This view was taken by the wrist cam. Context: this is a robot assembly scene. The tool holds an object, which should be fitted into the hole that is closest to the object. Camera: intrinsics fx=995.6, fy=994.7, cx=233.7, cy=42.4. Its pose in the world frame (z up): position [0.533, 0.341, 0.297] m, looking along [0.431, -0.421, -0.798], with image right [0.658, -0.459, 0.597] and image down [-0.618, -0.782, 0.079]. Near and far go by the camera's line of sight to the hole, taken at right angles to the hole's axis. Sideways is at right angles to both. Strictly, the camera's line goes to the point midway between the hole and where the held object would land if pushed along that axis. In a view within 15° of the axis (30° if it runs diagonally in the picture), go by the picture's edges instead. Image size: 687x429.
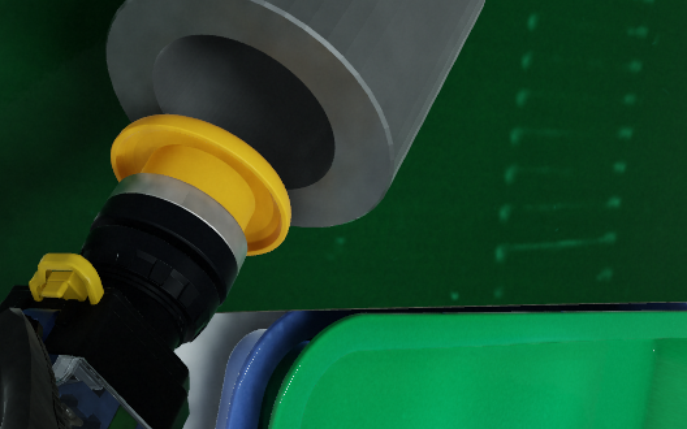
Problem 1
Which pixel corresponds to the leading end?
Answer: (208, 171)
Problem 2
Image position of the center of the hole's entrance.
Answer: (240, 115)
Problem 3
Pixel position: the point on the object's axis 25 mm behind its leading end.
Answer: (151, 274)
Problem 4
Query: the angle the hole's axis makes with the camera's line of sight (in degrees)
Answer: 53.8
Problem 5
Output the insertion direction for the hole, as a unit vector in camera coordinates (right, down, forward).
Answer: [0.47, -0.62, 0.63]
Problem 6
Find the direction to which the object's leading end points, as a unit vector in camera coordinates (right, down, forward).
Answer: [0.39, -0.67, 0.63]
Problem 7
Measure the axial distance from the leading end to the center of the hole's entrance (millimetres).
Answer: 4.6
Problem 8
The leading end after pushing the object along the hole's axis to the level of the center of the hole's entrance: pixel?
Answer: (219, 155)
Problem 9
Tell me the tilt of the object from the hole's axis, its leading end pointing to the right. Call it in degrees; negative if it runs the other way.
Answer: -5.1
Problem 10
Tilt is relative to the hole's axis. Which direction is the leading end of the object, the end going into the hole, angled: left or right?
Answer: left
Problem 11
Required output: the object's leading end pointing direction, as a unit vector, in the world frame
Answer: [0.94, 0.07, -0.32]
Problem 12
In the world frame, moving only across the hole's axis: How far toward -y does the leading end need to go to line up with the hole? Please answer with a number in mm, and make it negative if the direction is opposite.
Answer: -9.9
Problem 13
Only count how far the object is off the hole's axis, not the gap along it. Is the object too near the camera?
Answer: No
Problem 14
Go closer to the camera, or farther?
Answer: Closer.
